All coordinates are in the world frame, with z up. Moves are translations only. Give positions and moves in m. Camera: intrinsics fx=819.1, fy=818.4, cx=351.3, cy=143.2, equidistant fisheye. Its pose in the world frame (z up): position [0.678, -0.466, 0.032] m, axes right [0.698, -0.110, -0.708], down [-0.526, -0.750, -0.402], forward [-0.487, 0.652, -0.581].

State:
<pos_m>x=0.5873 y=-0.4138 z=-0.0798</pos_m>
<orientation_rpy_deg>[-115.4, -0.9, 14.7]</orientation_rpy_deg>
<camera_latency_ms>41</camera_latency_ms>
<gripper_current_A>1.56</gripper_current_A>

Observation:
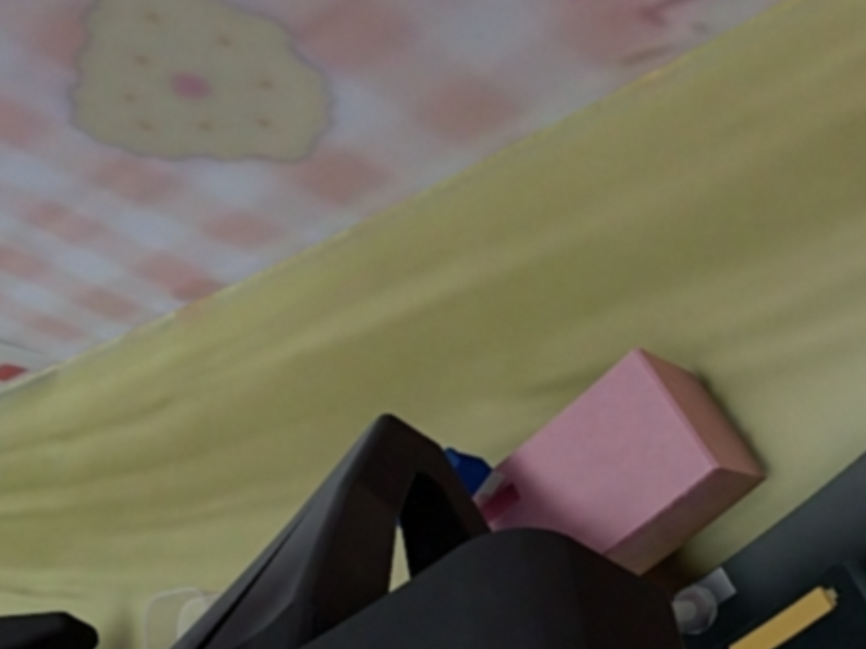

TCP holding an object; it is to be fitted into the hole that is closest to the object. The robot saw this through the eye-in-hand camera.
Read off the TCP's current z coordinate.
-0.0798 m
